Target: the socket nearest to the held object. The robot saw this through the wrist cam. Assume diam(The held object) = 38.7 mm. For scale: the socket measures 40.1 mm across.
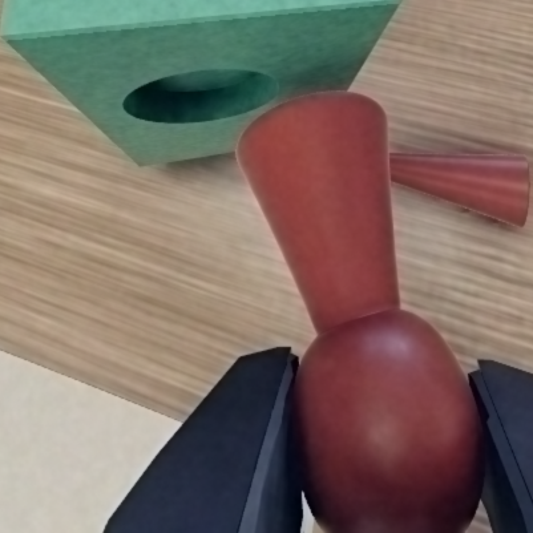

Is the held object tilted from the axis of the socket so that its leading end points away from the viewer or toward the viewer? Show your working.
If it were straight, the held object would be seen about 77° from end-on
It's seen about 62° from end-on
Its back end leans 77 - 62 = 15° toward the viewer, so its leading end points away from the viewer
Final answer: Away
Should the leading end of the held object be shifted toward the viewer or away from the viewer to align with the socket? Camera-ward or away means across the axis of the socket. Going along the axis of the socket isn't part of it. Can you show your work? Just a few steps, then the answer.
Leading end at (311, 132), socket at (205, 99)
Gap along the axis ≈ 14.3 mm
Pushed straight in, it lands at (301, 80)
Its miss has a component of 4.5 px toward the viewer
Scale that way ≈ 1.26 px/mm
Offset = 4.5 / 1.26 = 3.6 mm
Final answer: Away
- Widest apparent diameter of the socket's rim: 158 px
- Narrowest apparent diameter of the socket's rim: 51 px
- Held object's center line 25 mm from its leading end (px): (337, 233)
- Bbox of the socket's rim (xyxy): [122, 69, 279, 123]
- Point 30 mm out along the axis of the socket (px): (214, 220)
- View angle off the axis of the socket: 71 degrees
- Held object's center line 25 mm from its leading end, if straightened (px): (331, 239)
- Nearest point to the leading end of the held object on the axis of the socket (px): (209, 153)
